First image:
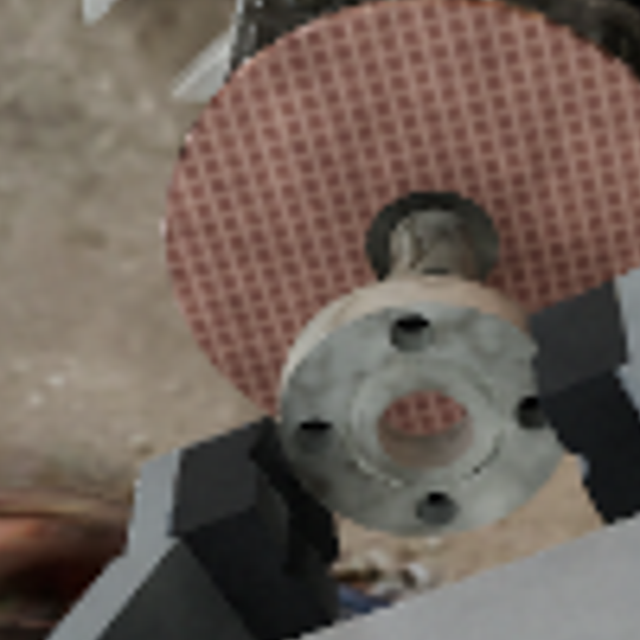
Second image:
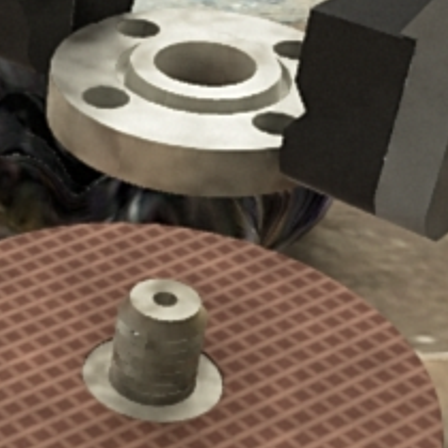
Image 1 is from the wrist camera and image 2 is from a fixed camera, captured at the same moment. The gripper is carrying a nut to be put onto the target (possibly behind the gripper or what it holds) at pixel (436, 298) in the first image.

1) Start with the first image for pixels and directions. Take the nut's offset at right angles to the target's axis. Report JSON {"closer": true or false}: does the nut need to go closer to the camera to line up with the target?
{"closer": false}
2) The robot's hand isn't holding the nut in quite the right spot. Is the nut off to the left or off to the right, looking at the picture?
It's off to the left.
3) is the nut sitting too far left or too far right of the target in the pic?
too far left
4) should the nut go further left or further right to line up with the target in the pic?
further right
